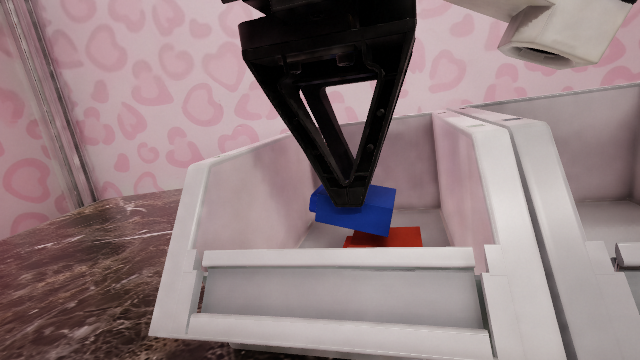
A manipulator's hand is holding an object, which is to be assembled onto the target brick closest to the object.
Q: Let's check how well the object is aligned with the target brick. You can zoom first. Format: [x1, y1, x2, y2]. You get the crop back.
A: [240, 110, 450, 320]
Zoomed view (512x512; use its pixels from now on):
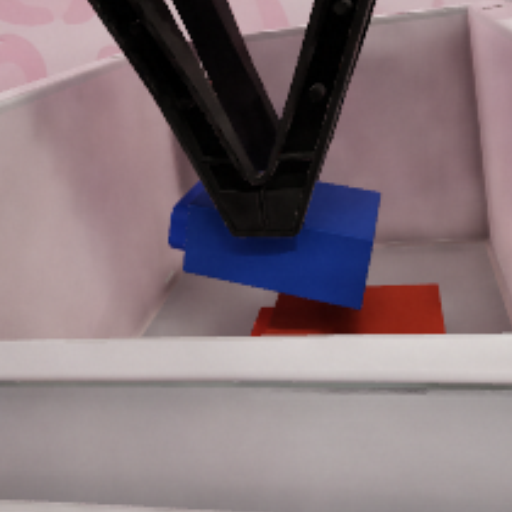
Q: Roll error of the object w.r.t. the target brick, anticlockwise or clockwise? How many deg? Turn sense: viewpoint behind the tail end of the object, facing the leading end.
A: clockwise, 2°
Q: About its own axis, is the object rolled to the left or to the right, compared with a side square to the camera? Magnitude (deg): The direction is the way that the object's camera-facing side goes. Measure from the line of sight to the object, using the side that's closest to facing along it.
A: left, 7°
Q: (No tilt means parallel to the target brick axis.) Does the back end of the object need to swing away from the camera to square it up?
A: Yes
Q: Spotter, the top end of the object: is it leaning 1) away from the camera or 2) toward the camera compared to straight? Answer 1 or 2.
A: 2
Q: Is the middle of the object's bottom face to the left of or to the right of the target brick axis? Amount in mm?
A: left, 14.7 mm
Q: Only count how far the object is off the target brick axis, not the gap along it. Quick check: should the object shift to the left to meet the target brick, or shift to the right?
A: It should shift to the right.
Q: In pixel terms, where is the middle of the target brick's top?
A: x=353, y=315
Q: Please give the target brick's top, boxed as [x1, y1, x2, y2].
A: [257, 282, 449, 351]
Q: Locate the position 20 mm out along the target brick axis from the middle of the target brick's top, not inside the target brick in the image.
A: x=344, y=232
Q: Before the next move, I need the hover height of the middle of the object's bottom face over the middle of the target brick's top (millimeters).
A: 13.0 mm
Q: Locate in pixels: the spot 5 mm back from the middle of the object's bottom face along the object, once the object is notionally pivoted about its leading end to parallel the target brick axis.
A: x=279, y=241
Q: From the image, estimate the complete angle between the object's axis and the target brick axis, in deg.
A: 15°
